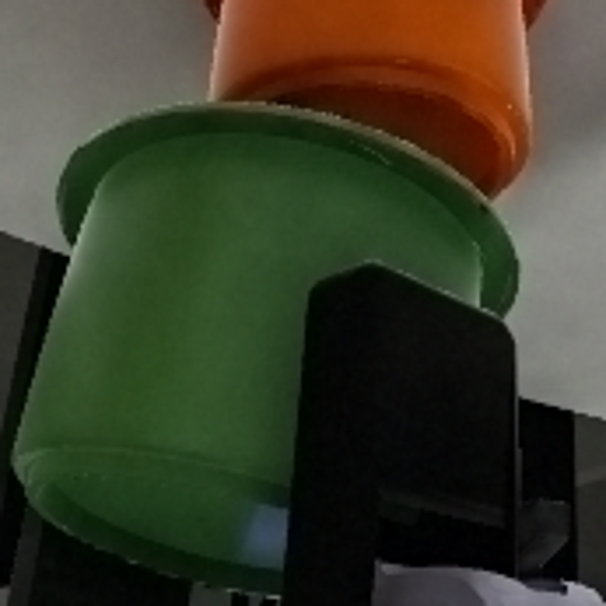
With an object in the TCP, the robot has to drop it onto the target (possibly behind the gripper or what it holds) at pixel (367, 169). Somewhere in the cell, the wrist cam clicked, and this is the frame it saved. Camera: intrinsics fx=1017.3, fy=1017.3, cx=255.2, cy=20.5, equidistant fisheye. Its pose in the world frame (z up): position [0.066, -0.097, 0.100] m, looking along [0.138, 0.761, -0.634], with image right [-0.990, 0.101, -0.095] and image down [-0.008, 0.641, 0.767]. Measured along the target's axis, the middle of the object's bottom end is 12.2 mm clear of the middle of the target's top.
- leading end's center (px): [285, 249]
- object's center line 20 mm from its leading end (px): [248, 401]
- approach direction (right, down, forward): [0.09, -0.77, 0.63]
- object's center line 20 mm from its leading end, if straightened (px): [270, 410]
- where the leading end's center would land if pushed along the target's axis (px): [293, 161]
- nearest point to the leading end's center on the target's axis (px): [363, 256]
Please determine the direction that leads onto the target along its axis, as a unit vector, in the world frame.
[0.00, 0.00, -1.00]
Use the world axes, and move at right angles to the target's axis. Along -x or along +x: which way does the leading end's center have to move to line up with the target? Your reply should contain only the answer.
-x
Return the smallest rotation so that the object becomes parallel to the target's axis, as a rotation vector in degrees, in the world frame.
[-6, -6, 0]
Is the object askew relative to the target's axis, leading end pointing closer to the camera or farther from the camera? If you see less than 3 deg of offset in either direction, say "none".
farther
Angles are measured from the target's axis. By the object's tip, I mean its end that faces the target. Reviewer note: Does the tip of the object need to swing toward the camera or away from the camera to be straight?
The tip needs to swing 5° toward the camera.
